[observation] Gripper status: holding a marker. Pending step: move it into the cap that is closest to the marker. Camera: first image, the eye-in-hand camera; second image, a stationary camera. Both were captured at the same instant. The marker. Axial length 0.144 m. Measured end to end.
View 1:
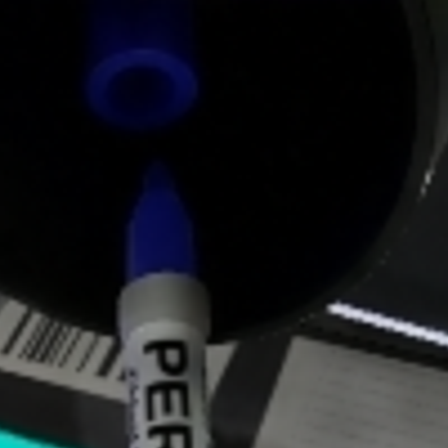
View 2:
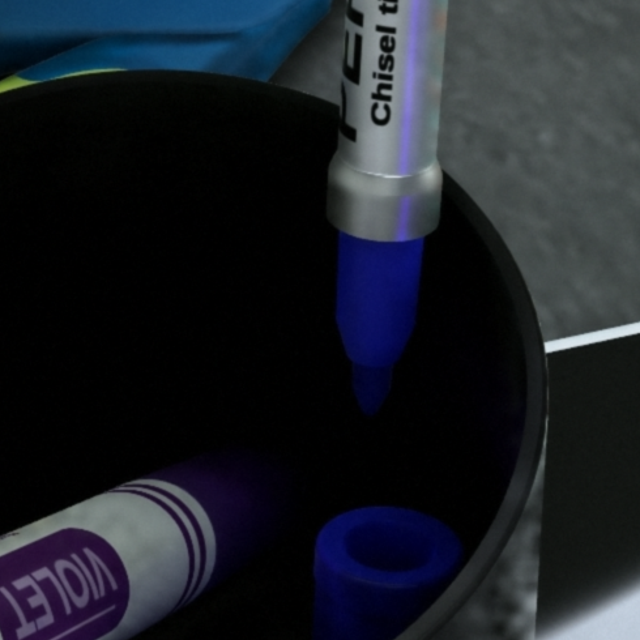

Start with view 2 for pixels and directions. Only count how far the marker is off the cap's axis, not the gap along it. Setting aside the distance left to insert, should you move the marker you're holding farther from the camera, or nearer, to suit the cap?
Nearer
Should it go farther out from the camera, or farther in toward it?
Farther in toward the camera, 1.0 mm.
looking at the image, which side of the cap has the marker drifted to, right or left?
left
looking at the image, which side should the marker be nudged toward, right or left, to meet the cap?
right
